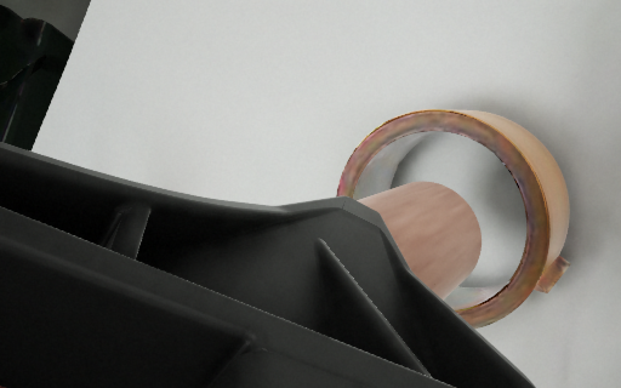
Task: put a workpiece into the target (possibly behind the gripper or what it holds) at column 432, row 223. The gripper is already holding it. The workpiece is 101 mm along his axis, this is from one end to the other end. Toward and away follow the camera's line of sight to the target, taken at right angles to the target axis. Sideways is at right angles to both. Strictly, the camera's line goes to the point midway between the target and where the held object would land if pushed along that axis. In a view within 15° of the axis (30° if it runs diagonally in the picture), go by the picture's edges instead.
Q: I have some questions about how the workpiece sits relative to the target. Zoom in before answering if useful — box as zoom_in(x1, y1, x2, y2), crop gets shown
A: zoom_in(270, 50, 600, 380)
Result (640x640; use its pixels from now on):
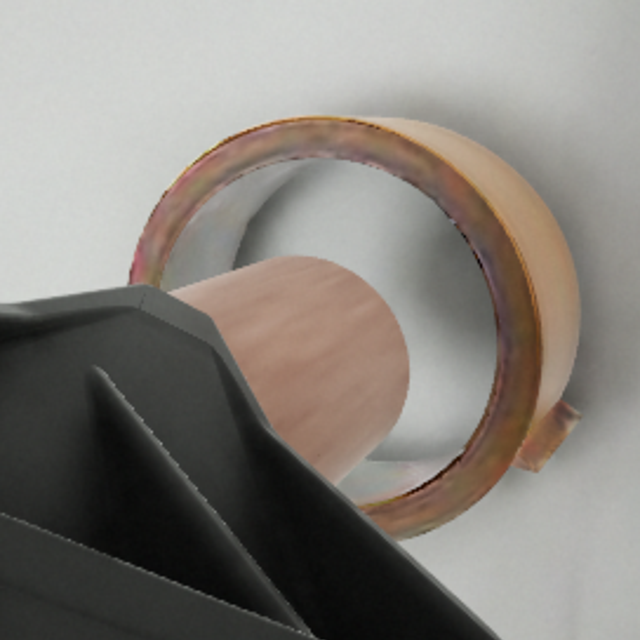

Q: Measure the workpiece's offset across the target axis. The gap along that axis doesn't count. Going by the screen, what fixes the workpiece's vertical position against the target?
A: Bring it higher

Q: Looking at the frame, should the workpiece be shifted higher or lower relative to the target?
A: Higher

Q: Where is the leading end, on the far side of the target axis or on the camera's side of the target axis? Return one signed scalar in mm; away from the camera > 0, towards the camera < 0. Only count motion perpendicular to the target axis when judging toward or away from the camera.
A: -4

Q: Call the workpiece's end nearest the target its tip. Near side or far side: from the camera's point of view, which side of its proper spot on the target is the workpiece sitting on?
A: Near side

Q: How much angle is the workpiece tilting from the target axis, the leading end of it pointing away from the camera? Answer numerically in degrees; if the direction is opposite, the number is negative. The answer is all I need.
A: 0

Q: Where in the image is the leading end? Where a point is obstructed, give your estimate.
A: (301, 362)

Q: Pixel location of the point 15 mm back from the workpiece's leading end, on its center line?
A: (272, 378)

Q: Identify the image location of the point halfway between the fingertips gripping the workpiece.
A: (75, 415)

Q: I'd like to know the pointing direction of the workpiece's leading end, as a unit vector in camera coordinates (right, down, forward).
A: [0.53, -0.14, 0.84]

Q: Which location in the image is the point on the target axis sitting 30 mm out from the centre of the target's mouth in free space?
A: (258, 362)

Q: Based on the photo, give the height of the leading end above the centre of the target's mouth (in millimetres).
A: 21

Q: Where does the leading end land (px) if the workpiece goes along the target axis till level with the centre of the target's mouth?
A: (337, 343)

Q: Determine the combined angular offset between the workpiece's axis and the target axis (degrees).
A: 1
